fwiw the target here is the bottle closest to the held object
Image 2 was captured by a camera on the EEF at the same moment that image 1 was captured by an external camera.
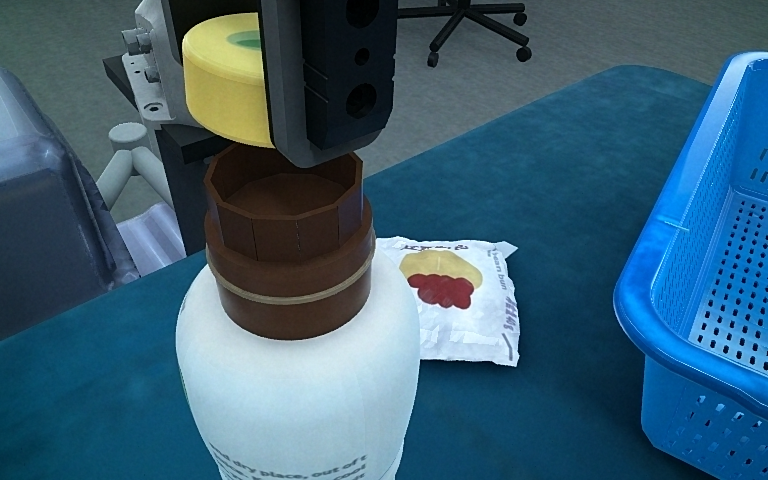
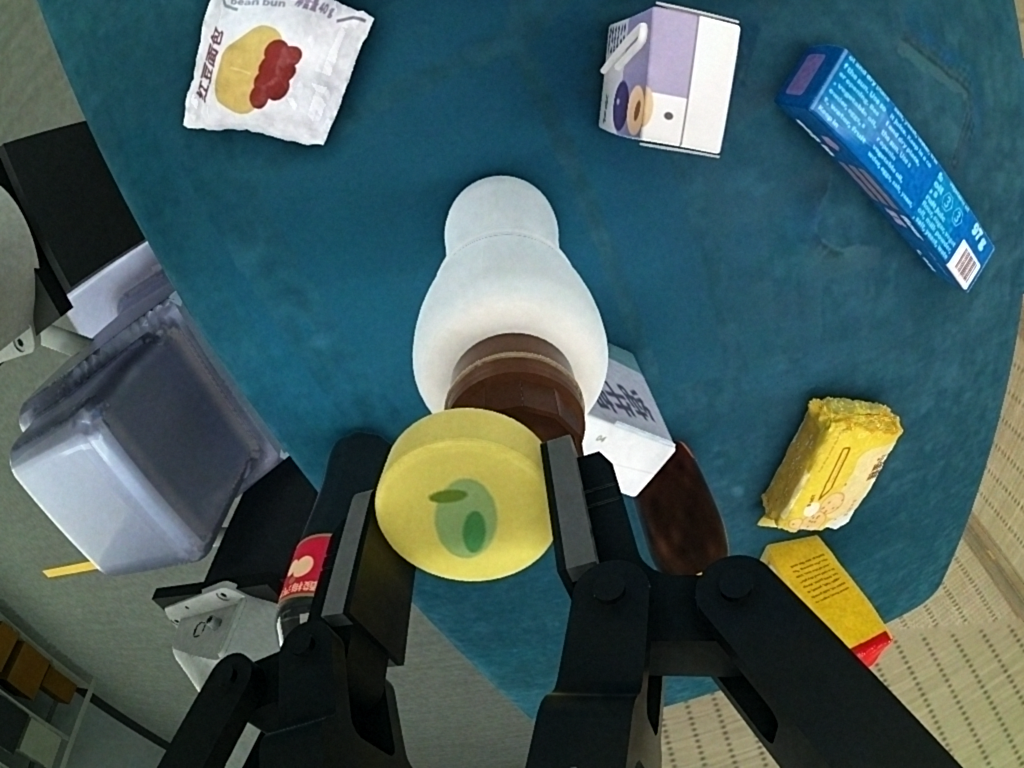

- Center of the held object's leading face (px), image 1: [281, 107]
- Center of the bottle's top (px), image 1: [285, 170]
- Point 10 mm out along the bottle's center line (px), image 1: [281, 130]
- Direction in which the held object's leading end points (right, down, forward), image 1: [-0.12, 0.80, 0.59]
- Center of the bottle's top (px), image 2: [517, 461]
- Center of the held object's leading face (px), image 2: [470, 480]
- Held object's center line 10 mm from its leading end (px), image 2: [467, 506]
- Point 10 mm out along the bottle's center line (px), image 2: [519, 488]
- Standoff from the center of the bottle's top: 8.9 mm
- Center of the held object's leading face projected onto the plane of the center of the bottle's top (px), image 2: [471, 455]
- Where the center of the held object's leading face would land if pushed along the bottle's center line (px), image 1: [284, 141]
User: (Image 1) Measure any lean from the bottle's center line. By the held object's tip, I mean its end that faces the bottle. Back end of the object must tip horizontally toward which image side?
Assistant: Left
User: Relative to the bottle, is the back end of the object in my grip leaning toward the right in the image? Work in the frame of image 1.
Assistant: Yes
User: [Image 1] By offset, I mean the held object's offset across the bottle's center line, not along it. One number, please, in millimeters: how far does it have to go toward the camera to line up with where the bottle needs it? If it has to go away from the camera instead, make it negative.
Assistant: +11.8 mm
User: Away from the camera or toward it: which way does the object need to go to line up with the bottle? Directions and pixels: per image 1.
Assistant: toward
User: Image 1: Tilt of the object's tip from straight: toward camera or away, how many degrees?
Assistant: Toward, 3°
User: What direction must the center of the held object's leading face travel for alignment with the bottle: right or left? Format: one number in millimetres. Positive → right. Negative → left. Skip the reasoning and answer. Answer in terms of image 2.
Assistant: 11.6
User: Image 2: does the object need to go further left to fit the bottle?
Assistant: no
